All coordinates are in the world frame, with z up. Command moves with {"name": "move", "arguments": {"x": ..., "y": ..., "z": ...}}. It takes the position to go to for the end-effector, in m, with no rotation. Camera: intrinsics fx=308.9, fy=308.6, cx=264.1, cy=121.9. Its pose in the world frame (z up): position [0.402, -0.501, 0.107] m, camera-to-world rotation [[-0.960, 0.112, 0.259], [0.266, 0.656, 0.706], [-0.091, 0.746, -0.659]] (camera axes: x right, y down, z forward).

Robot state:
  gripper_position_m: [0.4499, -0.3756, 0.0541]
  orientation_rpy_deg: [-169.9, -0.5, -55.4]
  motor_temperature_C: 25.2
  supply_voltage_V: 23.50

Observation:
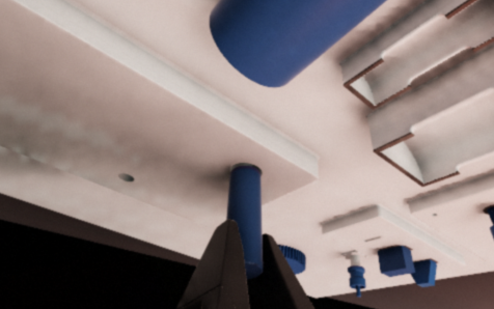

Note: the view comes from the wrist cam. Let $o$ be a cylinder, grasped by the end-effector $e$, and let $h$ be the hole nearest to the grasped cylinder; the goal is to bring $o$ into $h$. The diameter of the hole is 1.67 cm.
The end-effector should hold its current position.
{"name": "move", "arguments": {"x": 0.4499, "y": -0.3756, "z": 0.0541}}

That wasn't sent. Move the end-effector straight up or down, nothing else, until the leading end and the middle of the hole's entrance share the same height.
{"name": "move", "arguments": {"x": 0.4499, "y": -0.3756, "z": 0.0511}}

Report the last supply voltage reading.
23.50 V
